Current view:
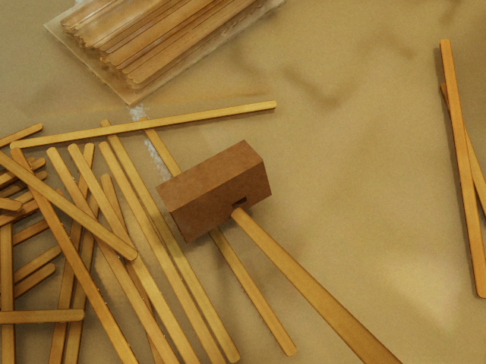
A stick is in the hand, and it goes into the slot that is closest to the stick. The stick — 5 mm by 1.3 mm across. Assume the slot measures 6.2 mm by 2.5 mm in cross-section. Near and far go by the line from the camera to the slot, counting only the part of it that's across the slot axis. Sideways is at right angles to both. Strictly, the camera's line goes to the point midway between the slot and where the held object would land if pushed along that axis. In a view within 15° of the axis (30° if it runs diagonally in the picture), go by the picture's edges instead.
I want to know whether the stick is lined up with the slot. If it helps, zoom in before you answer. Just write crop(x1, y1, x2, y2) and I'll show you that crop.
crop(200, 160, 310, 270)
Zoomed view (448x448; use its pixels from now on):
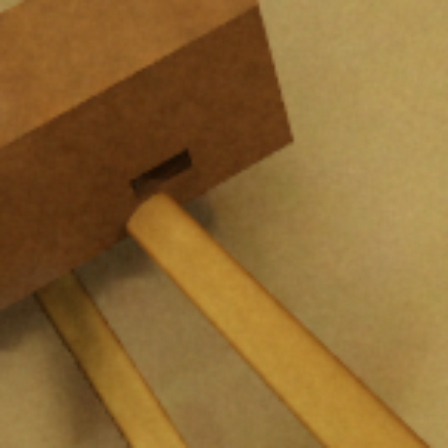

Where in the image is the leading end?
[145, 210]

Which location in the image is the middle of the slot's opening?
[161, 173]

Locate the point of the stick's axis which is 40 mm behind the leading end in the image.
[316, 386]

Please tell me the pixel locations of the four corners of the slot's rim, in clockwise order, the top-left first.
[129, 181], [187, 148], [193, 165], [136, 198]

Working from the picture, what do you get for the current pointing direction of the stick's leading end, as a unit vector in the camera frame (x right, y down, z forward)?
[-0.32, -0.25, 0.92]

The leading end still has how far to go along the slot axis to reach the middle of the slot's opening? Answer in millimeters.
2.7 mm

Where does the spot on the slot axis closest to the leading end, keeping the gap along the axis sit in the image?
[175, 191]

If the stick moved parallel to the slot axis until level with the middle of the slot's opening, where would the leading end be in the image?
[131, 192]

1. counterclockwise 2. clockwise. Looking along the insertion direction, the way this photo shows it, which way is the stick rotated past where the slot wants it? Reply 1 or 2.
1

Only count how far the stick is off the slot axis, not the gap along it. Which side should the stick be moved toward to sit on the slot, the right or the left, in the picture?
right

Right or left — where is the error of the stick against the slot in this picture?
Left

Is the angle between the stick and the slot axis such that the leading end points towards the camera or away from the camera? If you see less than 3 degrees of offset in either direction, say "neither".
Away
